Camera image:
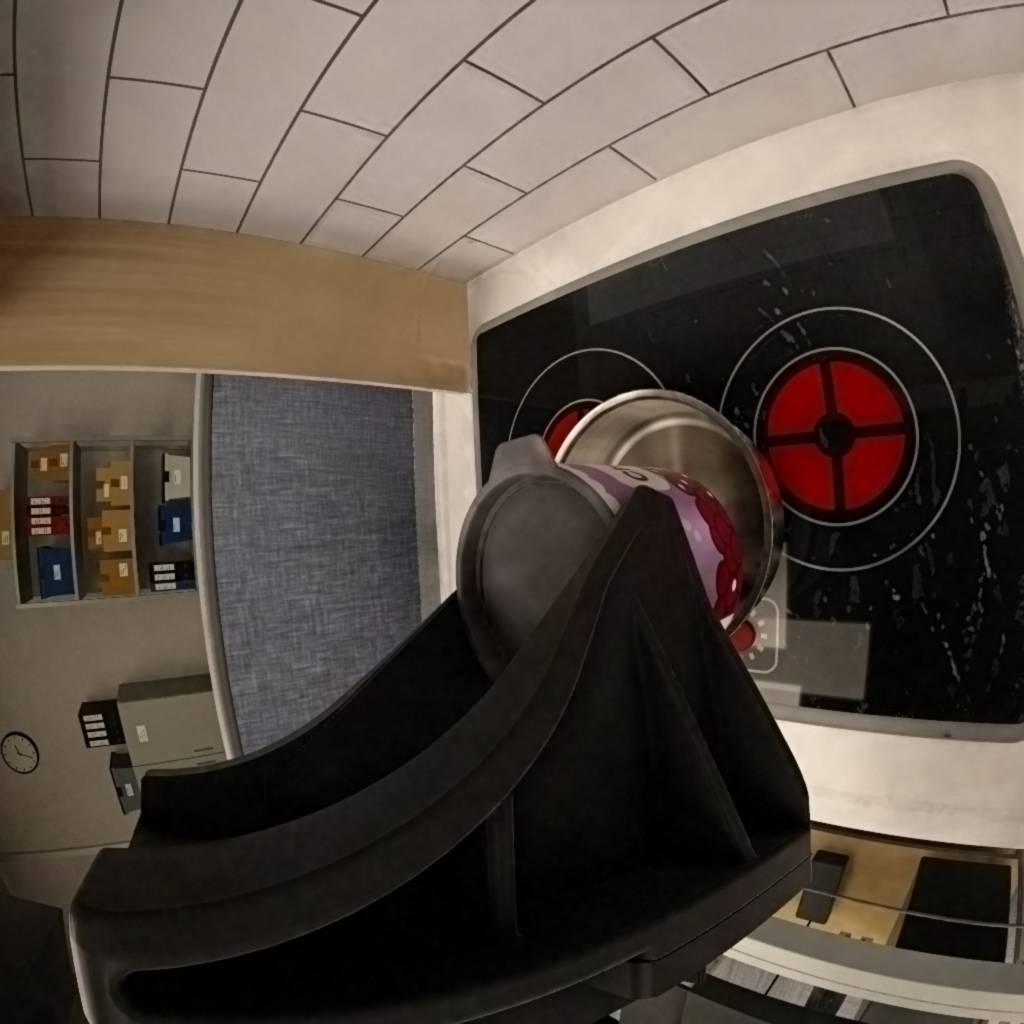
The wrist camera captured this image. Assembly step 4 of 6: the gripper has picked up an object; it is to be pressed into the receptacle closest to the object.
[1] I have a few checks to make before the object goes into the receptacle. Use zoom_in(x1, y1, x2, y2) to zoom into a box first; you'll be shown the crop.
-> zoom_in(400, 300, 920, 820)
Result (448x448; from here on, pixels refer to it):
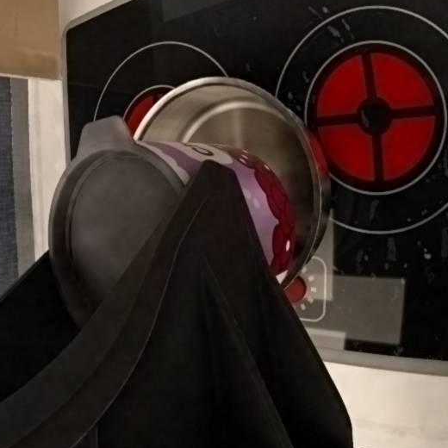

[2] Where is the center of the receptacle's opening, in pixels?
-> (206, 197)

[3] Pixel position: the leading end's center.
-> (218, 229)

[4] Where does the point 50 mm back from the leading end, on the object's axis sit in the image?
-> (123, 250)

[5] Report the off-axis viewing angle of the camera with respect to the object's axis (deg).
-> 34 deg

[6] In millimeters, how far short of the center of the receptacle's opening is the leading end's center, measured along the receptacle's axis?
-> 9.9 mm

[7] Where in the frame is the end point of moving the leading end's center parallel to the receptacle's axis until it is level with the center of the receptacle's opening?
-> (231, 226)

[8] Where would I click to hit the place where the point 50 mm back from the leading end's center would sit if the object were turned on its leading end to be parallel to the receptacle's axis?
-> (124, 249)

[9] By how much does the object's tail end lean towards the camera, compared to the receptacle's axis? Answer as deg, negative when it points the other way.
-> 0

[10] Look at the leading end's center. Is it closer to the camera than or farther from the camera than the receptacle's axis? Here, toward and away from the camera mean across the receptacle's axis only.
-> Closer

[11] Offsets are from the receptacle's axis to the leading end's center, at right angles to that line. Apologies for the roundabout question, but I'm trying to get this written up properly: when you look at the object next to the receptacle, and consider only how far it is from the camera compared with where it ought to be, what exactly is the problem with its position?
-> It's too close to the camera

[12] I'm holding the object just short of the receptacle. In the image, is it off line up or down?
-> down

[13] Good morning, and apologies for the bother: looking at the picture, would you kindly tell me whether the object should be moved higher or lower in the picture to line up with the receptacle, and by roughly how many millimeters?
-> Higher, by 13.3 mm
